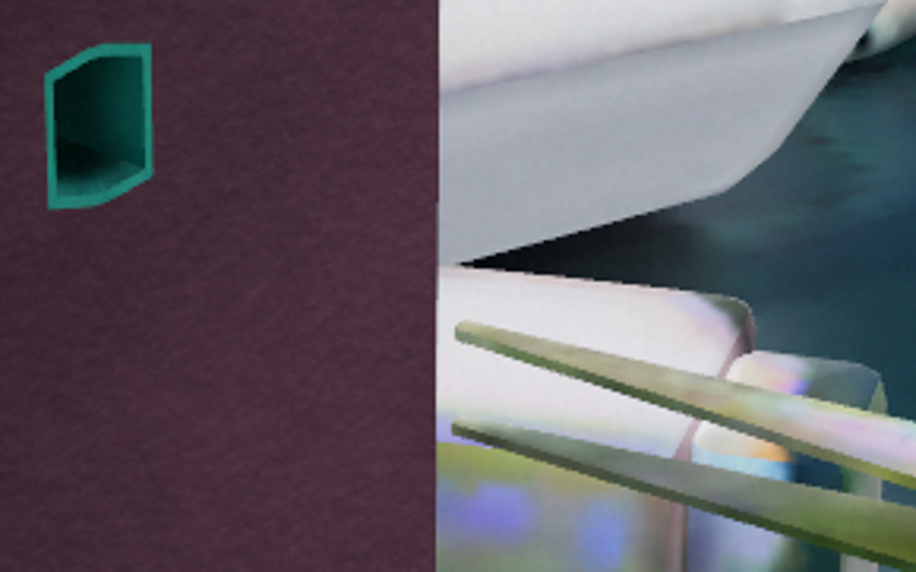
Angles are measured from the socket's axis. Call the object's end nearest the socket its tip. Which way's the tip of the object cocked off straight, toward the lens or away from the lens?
Toward

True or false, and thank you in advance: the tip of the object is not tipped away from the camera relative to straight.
True

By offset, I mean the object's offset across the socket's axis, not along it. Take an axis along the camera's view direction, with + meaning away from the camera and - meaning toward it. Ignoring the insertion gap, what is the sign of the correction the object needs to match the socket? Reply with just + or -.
-

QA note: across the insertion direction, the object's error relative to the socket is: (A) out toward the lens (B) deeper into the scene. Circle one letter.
B

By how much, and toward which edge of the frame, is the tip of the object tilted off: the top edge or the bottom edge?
6.0° toward the bottom edge

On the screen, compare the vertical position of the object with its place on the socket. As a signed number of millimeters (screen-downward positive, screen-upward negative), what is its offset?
+6 mm

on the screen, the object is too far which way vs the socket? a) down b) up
a
